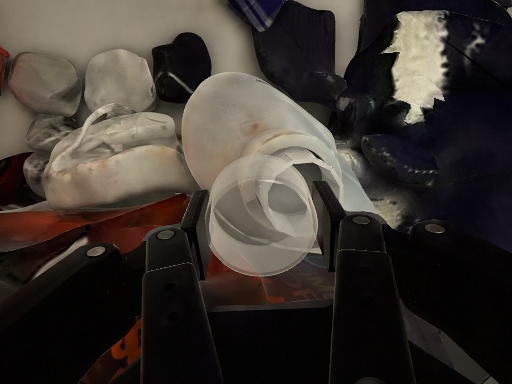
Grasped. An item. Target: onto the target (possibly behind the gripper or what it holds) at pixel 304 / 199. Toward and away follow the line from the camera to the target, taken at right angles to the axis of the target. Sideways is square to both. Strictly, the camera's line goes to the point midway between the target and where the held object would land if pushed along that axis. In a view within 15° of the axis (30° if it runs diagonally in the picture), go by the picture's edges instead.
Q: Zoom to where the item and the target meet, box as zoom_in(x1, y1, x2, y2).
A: zoom_in(80, 60, 350, 330)
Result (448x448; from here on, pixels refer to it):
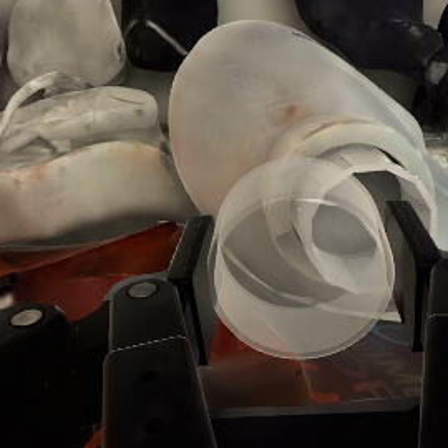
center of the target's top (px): (372, 230)
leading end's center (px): (298, 237)
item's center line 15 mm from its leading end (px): (300, 262)
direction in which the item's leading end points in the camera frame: [-0.02, -0.37, 0.93]
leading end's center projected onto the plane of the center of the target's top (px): (296, 232)
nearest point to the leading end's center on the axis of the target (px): (377, 236)
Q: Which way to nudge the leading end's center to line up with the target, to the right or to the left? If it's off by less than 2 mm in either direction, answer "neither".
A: right
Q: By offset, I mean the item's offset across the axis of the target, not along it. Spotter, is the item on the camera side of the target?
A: Yes
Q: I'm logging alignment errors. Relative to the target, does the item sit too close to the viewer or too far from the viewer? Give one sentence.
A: It sits too close to the viewer.
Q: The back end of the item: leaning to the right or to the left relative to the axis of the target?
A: left
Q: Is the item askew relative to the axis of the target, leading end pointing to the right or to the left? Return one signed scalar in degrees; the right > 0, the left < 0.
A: 7
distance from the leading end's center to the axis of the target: 22.1 mm
